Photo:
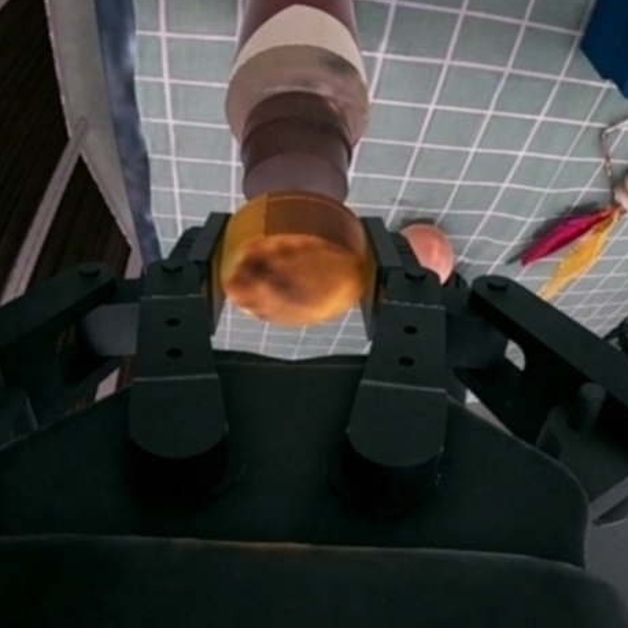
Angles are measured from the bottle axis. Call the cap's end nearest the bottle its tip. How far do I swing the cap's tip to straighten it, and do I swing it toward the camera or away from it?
10.0°, toward the camera

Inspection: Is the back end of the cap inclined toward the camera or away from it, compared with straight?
The back end is inclined 10.0° toward the camera.

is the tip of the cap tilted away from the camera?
yes

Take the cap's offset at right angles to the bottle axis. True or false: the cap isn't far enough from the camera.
True

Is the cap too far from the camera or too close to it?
Too close to the camera, by 4 mm.

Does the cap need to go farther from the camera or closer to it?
Farther from the camera, by 4 mm.
